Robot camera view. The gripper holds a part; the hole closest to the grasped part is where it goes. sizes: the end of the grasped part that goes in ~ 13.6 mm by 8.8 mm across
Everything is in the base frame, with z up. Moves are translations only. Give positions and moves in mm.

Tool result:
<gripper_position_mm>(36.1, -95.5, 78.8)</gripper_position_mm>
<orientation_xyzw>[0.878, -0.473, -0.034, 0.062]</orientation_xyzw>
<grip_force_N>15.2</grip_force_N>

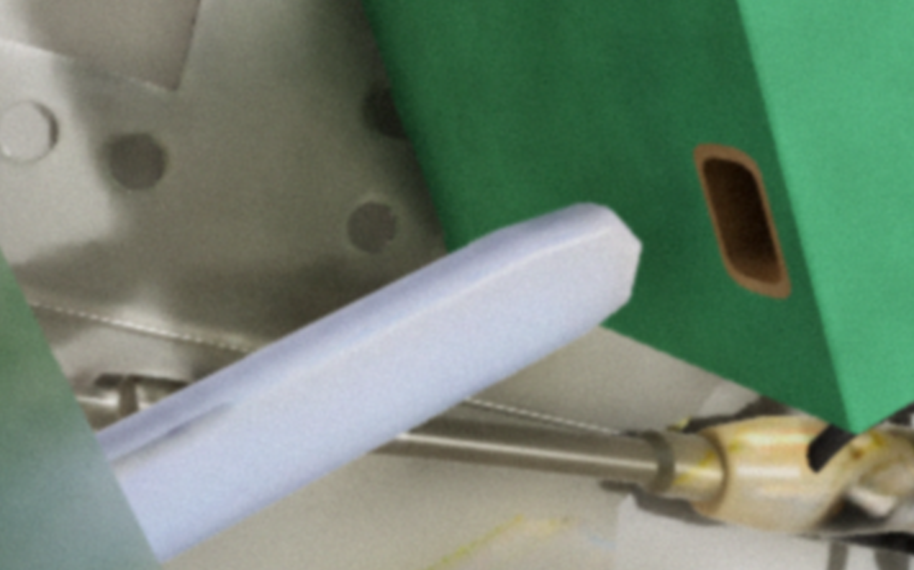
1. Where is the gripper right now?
(36.1, -95.5, 78.8)
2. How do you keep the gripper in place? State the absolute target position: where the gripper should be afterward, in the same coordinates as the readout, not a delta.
(36.1, -95.5, 78.8)
